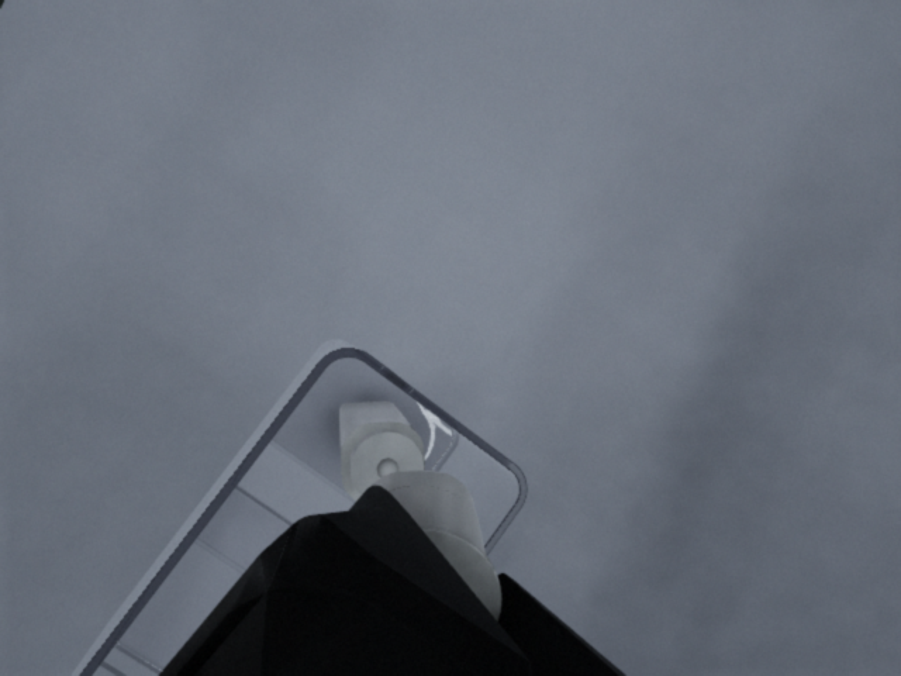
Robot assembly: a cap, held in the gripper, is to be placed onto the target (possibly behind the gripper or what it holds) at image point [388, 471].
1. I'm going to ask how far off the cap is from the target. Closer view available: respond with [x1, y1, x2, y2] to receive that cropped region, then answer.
[310, 390, 530, 610]
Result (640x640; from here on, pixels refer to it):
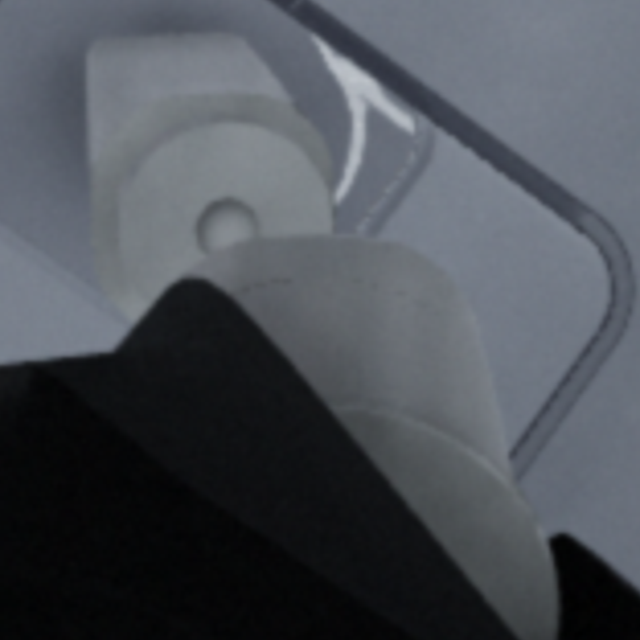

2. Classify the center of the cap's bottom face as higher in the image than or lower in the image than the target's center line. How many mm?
1.6 mm lower

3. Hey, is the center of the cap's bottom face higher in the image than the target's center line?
No

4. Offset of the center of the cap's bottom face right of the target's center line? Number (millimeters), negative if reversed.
1.6

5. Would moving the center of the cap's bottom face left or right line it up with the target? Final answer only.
Left

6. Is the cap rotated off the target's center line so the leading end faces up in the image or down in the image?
Up

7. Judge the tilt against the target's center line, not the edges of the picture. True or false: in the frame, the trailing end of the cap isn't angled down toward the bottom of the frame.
False

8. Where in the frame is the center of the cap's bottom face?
[313, 388]

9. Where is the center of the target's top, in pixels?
[230, 238]

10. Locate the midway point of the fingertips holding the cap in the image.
[326, 489]

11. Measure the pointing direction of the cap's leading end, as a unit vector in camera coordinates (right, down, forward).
[-0.06, -0.25, 0.97]

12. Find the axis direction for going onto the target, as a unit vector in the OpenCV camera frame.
[-0.18, -0.02, 0.98]

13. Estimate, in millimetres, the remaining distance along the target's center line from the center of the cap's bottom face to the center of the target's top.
Hard to tell from nearly end-on: roughly 30 to 50 mm. A side view would settle it.

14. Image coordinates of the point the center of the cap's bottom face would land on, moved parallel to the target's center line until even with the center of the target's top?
[249, 255]

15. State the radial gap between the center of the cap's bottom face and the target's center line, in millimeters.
2.3
